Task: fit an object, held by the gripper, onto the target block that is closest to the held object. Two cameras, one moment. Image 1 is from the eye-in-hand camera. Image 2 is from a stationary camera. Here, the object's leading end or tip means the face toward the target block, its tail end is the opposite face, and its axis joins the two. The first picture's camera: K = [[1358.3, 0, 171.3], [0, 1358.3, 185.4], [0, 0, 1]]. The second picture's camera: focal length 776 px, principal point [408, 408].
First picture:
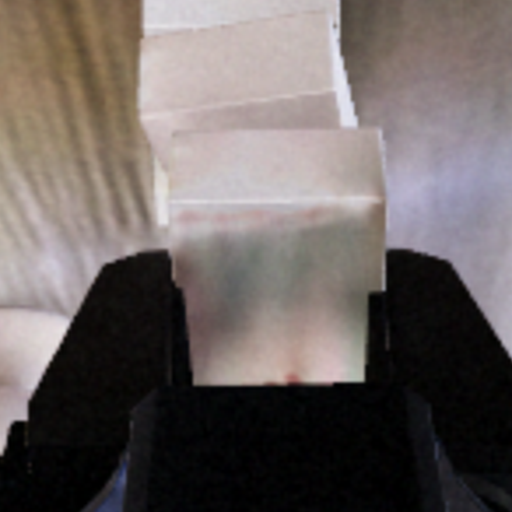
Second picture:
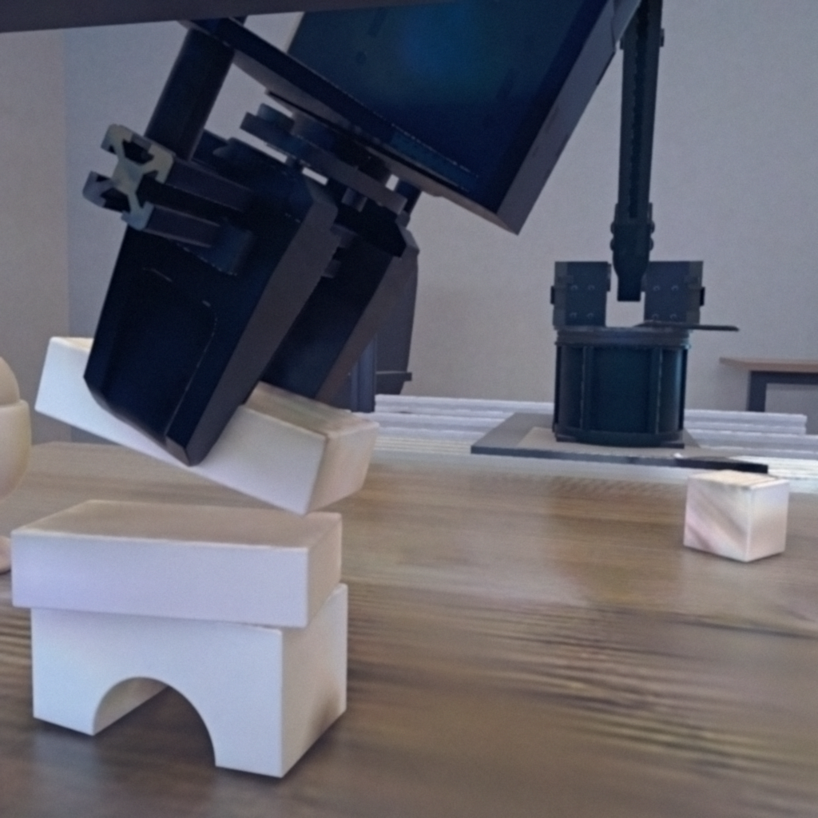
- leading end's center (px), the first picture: [279, 276]
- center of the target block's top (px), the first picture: [272, 208]
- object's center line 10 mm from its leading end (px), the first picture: [280, 325]
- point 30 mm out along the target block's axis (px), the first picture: [280, 382]
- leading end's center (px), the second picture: [203, 452]
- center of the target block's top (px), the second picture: [186, 520]
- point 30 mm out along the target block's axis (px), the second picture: [185, 374]
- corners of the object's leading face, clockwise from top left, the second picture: [32, 410], [127, 402], [361, 491], [303, 518]
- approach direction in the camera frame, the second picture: [-0.02, 0.99, 0.10]
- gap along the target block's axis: 14.5 mm
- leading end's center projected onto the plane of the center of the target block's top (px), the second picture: [203, 523]
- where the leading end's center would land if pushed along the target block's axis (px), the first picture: [276, 194]

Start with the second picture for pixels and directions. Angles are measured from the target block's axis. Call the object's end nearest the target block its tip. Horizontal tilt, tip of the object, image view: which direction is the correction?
Right

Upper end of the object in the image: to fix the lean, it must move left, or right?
left

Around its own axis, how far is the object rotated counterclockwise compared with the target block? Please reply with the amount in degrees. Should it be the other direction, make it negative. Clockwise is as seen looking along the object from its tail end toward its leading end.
-10

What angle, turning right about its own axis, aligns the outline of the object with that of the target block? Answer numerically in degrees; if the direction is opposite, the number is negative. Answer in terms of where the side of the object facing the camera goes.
10

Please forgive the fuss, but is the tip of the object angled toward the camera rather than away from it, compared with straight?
No

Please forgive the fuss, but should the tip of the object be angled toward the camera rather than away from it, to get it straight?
Yes

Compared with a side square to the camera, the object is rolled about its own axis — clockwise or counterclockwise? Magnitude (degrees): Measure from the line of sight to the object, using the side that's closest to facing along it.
29 deg clockwise

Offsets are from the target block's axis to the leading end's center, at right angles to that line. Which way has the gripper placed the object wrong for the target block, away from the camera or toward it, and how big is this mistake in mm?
Toward the camera, 2.9 mm.

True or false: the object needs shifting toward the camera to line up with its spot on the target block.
False

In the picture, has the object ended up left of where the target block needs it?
No

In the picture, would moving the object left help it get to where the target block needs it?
Yes

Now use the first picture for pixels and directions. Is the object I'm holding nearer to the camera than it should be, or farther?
It's nearer than it should be.

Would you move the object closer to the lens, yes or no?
No
